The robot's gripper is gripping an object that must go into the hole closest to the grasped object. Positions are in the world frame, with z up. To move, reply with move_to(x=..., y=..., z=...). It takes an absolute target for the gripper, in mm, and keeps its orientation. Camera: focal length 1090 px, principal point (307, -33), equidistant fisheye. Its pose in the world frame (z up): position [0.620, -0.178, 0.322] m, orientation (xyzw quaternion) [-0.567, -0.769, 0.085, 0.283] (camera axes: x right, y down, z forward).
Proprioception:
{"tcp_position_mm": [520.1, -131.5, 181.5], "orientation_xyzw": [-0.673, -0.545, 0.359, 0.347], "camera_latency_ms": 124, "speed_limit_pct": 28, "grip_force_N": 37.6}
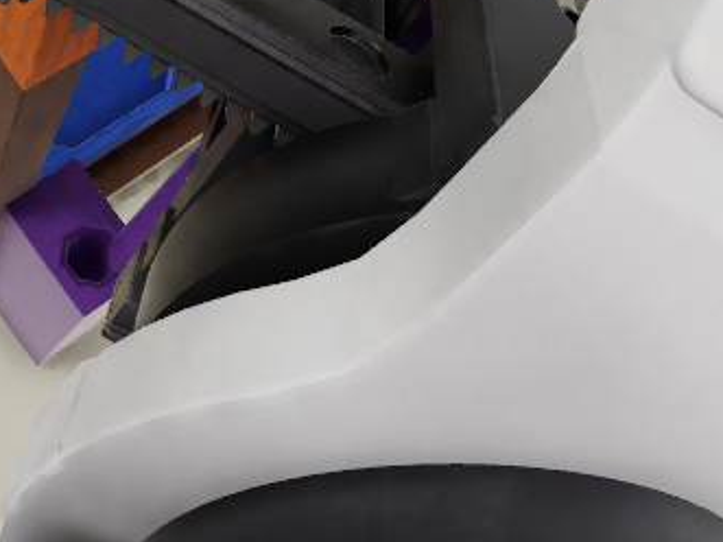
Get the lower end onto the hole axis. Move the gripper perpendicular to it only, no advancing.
move_to(x=520.1, y=-137.9, z=181.5)
